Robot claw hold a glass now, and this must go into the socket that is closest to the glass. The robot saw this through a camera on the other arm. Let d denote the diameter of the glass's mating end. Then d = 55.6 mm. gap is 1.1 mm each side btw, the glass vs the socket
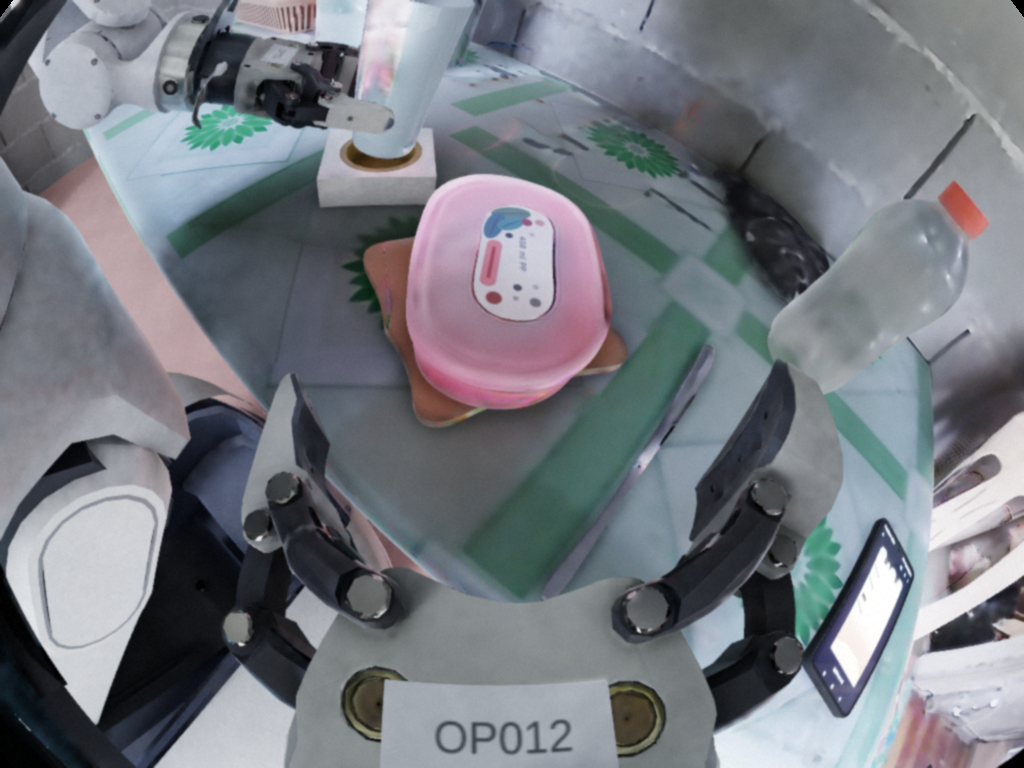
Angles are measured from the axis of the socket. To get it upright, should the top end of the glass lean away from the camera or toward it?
away

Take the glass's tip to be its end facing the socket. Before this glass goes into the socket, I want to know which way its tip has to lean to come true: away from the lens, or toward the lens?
Toward the lens

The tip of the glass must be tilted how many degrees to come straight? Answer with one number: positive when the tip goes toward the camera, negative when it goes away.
+5°

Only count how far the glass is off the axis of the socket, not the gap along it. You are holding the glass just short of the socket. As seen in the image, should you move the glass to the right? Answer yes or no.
No

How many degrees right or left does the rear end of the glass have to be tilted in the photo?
8° left.

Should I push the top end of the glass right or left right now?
Left
